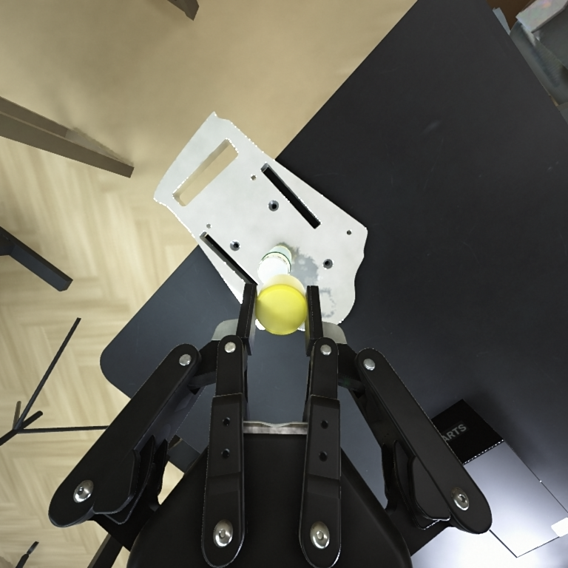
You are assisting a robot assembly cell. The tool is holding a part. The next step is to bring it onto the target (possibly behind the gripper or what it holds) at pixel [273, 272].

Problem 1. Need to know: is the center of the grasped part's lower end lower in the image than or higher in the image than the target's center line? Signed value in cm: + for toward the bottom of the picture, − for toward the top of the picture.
1.07
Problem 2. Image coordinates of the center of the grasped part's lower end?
[282, 296]
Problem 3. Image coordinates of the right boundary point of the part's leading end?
[305, 296]
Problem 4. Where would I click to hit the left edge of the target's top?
[258, 272]
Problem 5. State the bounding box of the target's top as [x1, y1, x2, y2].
[258, 257, 287, 286]
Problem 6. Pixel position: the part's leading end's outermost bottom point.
[282, 317]
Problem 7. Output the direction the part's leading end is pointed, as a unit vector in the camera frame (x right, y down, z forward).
[0.03, -0.24, 0.97]
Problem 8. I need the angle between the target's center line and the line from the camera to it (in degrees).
11°
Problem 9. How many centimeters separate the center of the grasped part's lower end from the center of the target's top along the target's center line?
Can't tell exactly from nearly end-on: roughly 2.40 to 4.40 cm. A side view would help.
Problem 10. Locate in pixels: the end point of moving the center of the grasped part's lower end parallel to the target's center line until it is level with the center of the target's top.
[284, 285]
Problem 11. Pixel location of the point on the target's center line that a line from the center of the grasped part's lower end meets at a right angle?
[269, 280]
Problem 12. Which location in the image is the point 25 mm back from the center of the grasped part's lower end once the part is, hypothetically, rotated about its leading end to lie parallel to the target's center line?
[281, 308]
